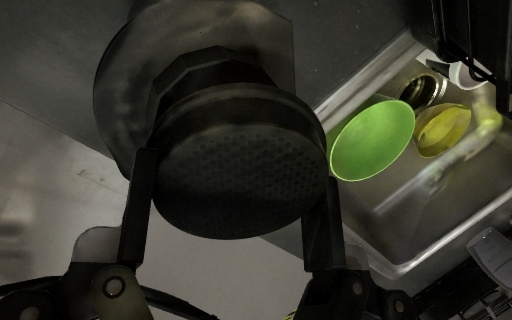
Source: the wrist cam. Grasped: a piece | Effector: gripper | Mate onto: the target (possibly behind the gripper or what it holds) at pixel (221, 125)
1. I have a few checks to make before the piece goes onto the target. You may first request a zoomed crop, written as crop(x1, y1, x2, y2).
crop(100, 10, 370, 280)
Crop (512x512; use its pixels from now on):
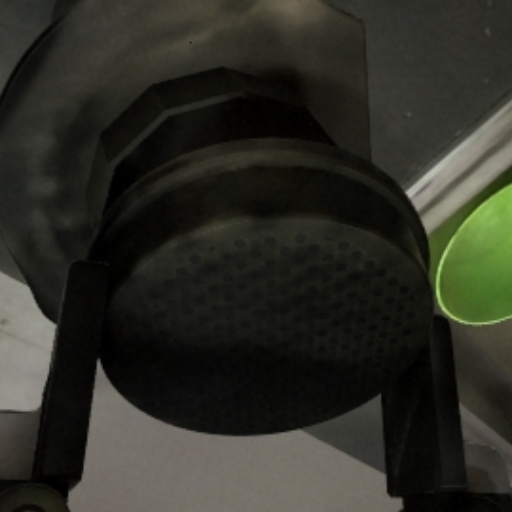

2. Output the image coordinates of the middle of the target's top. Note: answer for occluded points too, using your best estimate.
[229, 219]

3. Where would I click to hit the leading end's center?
[260, 283]

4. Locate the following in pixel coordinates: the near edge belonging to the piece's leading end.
[189, 149]

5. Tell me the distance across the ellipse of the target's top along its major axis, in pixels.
263

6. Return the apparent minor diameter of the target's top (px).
217

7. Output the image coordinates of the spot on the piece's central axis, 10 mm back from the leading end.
[265, 316]

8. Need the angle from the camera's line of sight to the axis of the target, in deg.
36

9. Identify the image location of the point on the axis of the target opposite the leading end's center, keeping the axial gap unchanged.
[256, 270]

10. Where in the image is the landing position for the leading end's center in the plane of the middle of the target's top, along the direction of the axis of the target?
[233, 231]

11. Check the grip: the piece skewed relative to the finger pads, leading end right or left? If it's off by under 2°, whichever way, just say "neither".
neither

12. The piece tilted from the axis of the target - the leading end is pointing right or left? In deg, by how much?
13° right

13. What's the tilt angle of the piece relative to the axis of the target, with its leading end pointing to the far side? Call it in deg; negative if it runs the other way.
-1

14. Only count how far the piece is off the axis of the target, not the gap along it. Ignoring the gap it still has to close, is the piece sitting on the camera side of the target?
No
